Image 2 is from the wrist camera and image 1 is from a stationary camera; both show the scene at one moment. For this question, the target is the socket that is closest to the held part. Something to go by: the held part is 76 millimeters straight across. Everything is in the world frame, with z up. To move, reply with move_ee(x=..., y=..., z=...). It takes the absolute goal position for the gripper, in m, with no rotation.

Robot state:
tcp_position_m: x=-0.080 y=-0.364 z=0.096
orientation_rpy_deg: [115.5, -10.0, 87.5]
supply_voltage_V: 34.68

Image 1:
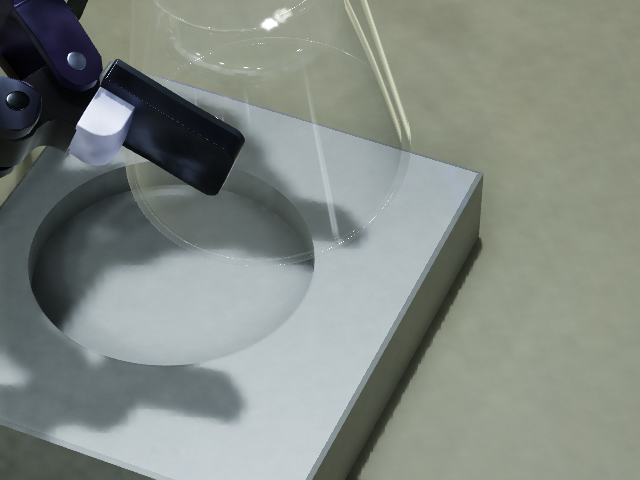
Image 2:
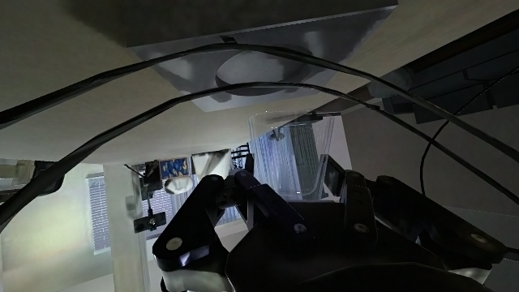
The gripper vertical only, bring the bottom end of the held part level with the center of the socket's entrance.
move_ee(x=-0.080, y=-0.364, z=0.062)
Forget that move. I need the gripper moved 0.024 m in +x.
move_ee(x=-0.056, y=-0.364, z=0.096)
